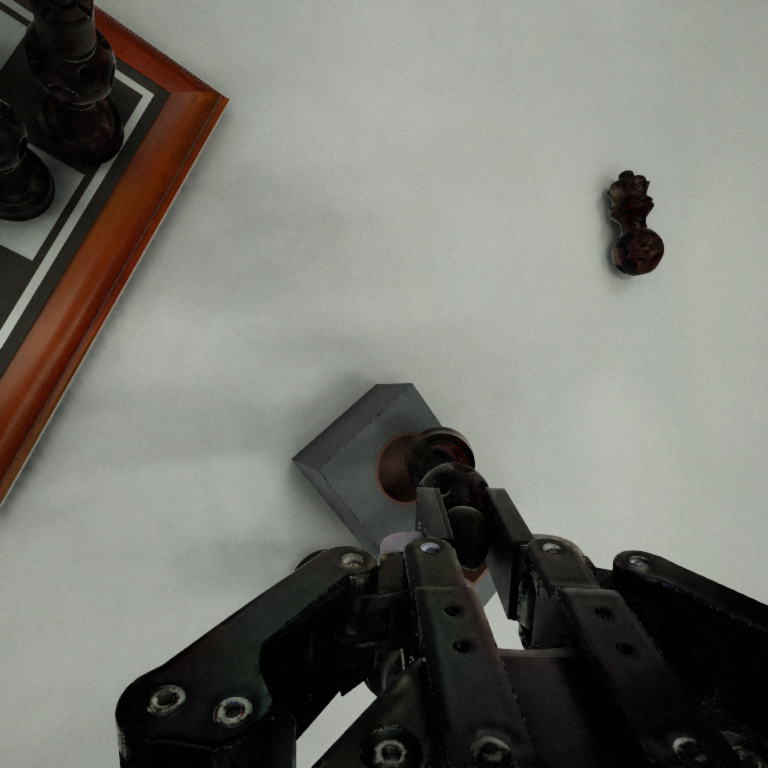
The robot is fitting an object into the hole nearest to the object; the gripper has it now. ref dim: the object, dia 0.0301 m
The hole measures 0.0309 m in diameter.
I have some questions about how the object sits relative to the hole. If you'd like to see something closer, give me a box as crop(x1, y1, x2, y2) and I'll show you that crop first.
crop(230, 220, 700, 690)
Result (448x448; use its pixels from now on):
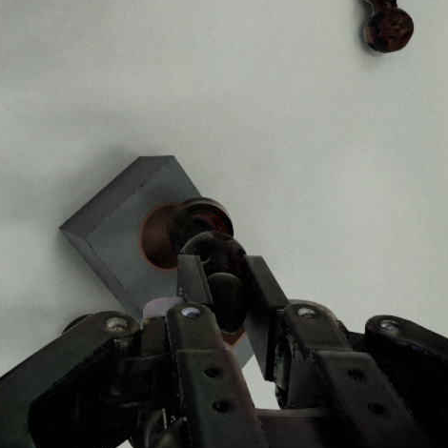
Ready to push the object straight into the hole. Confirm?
Not yet. Tilt the object's rear end 17° toward the top of the picture and 22° away from the viewer, pivoting on its leading end. Move the object 7.3 mm toward the bottom of the picture and 3.6 mm toward the viewer. Then guide it straight in.
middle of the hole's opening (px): (169, 237)
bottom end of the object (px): (199, 228)
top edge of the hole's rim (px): (176, 206)
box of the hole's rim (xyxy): [141, 205, 196, 268]
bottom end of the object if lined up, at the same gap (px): (189, 242)
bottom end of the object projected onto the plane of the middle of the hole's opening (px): (179, 223)
